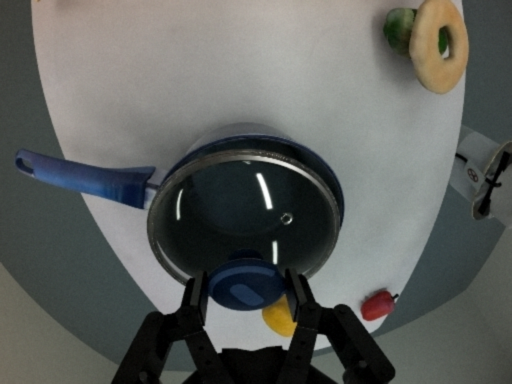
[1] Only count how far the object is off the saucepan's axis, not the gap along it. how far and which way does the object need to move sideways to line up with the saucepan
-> 7.4 mm right

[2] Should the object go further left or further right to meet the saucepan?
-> right

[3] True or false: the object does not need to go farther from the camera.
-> True

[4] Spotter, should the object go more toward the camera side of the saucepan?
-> Yes

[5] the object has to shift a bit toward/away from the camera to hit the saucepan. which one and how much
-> toward, 8.5 mm
